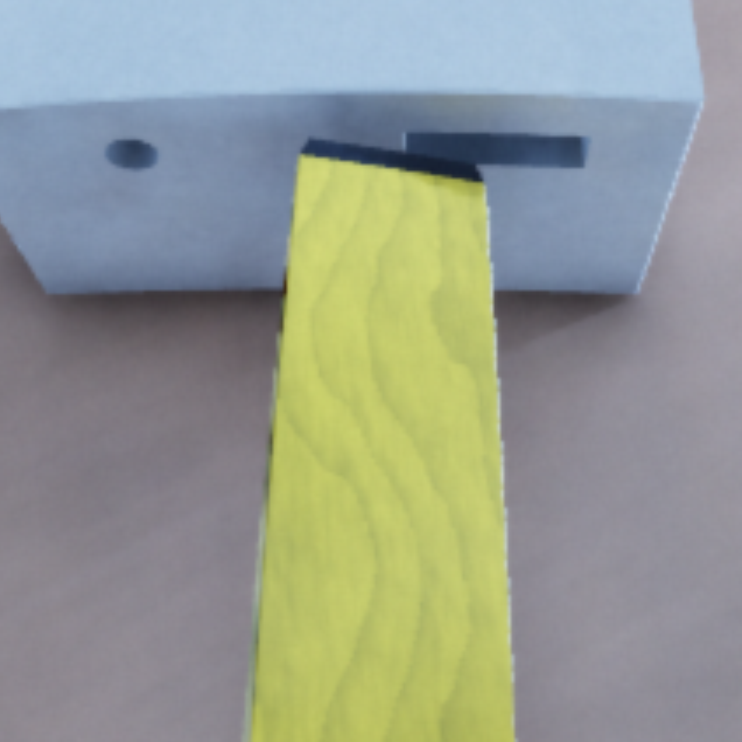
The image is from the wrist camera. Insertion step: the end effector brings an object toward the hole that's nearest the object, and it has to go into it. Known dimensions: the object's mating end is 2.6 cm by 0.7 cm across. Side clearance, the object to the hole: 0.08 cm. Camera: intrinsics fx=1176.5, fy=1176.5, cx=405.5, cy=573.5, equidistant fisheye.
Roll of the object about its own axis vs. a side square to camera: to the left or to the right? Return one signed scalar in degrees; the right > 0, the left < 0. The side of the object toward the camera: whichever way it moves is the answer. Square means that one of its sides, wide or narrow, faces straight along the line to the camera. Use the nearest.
9.9
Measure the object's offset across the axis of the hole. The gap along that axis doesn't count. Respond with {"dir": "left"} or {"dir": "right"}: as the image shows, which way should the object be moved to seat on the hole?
{"dir": "right"}
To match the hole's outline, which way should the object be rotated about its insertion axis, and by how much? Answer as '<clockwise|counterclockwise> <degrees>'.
counterclockwise 12.5
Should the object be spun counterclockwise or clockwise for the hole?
Counterclockwise
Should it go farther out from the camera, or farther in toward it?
Farther out from the camera, 10.1 mm.
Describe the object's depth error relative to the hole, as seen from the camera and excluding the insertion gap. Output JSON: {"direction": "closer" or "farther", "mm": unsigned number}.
{"direction": "closer", "mm": 10.1}
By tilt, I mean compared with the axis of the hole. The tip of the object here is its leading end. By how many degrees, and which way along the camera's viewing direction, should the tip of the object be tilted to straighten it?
12.6° toward the camera
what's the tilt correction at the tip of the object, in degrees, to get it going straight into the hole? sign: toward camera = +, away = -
+12.6°
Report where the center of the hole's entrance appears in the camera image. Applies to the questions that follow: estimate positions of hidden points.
(496, 149)
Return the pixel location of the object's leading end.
(392, 152)
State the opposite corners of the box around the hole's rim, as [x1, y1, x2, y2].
[403, 132, 591, 168]
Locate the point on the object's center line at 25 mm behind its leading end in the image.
(387, 285)
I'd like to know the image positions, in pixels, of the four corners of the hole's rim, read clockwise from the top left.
(403, 132), (591, 136), (584, 168), (404, 164)
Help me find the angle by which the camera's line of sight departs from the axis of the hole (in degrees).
55.1
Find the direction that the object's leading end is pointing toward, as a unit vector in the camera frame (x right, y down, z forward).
[0.02, -0.89, 0.45]
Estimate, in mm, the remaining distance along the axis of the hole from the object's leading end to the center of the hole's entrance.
7.6 mm
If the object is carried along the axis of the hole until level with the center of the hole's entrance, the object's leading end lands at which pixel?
(393, 109)
